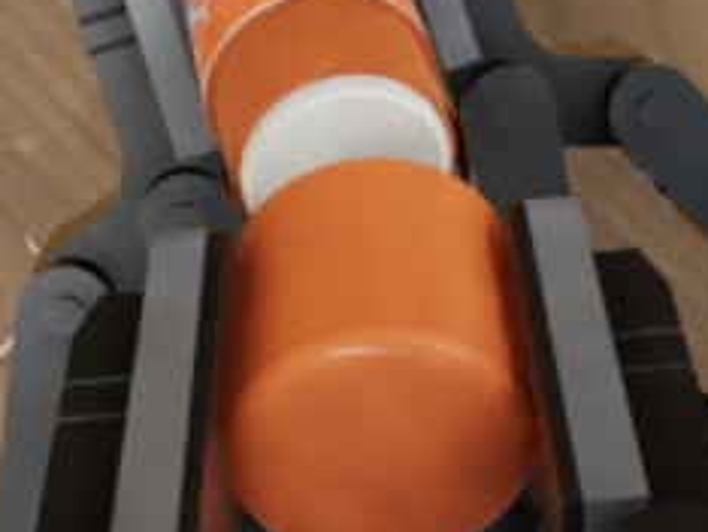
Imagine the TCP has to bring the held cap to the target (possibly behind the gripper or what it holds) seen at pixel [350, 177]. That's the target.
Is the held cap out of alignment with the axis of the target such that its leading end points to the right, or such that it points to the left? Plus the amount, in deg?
right, 10°
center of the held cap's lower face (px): (373, 268)
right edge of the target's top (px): (451, 143)
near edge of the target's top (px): (324, 94)
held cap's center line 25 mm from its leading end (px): (381, 463)
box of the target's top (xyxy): [245, 89, 452, 260]
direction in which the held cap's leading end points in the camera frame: [-0.06, -0.48, 0.87]
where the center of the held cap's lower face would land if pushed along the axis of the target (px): (343, 175)
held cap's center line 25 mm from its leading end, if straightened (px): (433, 456)
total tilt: 10°
